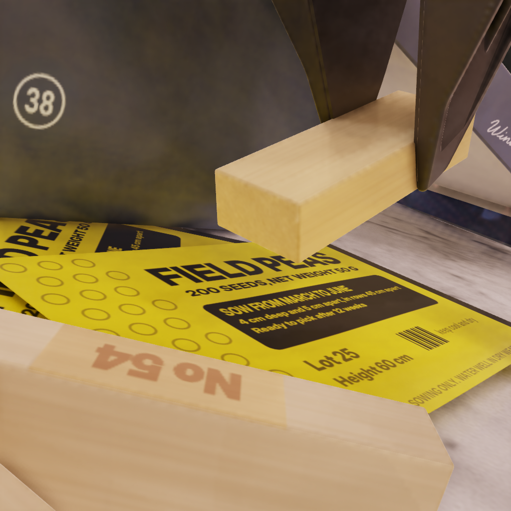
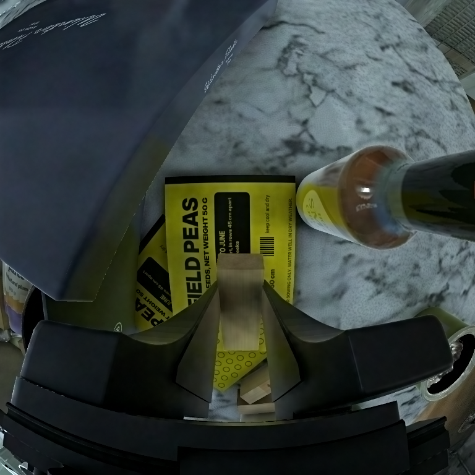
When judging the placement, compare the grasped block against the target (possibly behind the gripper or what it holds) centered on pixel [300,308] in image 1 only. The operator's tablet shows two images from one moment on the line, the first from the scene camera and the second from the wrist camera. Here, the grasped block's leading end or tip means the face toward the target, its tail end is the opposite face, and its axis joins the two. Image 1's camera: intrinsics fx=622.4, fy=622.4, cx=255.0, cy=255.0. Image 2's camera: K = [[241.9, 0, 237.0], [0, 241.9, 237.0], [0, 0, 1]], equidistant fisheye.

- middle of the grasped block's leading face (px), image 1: [354, 188]
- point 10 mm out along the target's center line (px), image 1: [309, 276]
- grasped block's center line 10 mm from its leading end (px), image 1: [357, 153]
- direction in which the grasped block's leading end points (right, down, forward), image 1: [0.01, 0.84, 0.54]
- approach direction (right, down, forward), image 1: [-0.24, 0.93, 0.26]
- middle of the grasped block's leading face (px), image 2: [240, 300]
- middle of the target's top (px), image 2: [230, 275]
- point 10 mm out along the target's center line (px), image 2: [229, 278]
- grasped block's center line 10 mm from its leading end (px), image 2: [240, 311]
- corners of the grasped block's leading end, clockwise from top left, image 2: [218, 252], [262, 252], [257, 334], [224, 334]
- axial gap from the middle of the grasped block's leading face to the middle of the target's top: 39 mm
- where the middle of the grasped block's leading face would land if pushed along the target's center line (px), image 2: [241, 282]
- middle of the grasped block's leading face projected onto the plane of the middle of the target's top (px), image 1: [314, 323]

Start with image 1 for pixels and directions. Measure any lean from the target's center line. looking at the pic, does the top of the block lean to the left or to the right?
left

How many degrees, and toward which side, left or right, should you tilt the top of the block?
11 degrees, right

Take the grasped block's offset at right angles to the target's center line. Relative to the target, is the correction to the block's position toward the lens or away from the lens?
Away from the lens

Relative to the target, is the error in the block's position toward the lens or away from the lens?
Toward the lens

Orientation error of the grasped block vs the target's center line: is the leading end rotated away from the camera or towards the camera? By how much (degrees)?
away, 20°

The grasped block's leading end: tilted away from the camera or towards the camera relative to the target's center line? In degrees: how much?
away, 20°

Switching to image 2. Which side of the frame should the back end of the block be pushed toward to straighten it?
Left

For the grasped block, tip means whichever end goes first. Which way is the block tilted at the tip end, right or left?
Left

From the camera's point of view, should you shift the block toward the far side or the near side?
The near side

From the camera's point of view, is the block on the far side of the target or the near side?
The far side
